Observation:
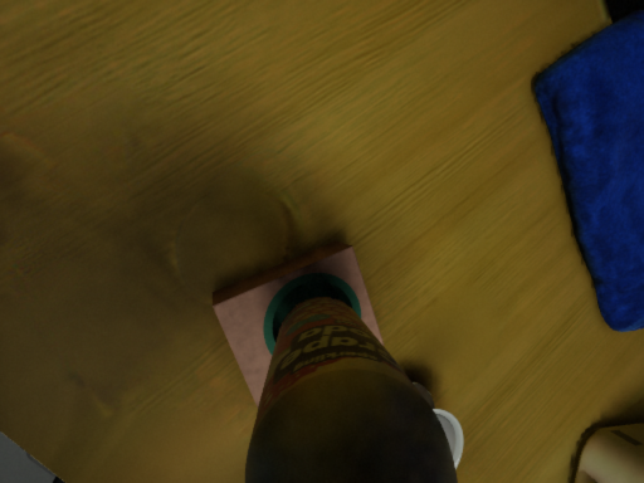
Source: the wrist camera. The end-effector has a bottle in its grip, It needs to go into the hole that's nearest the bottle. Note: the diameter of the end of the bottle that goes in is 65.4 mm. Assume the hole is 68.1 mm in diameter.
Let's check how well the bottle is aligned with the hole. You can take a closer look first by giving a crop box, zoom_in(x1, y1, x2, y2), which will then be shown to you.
zoom_in(180, 103, 560, 483)
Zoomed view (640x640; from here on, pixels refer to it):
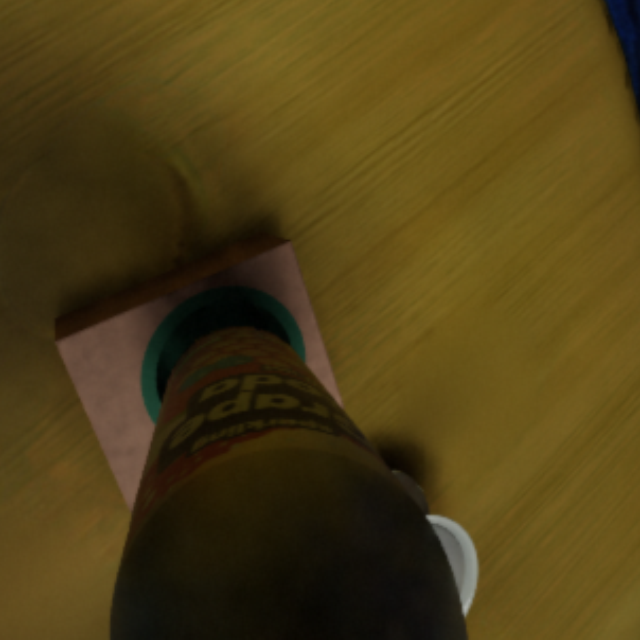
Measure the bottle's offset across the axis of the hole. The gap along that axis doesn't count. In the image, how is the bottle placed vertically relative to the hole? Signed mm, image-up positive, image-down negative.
-6 mm
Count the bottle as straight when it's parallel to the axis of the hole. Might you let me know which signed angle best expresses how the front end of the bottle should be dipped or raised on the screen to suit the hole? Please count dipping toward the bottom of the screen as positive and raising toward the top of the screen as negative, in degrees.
-7°
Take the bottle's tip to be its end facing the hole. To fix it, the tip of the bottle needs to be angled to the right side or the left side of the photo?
It needs to be angled to the left side.
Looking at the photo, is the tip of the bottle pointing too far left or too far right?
It's pointing too far right.
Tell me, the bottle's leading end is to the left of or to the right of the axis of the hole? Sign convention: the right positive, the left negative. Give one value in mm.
-1
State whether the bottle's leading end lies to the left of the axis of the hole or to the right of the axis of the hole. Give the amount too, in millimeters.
left, 1 mm
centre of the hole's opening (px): (227, 370)
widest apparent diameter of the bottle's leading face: 149 px
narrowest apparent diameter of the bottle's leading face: 145 px
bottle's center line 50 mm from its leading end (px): (248, 444)
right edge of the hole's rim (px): (293, 362)
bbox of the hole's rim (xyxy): [156, 300, 293, 439]
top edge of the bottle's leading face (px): (238, 325)
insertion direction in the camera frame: [-0.33, -0.11, 0.94]
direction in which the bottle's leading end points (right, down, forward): [-0.07, 0.00, 1.00]
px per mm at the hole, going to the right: 2.0
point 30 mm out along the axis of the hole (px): (249, 395)
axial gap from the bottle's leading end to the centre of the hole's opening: 20 mm
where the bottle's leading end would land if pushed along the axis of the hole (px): (225, 382)
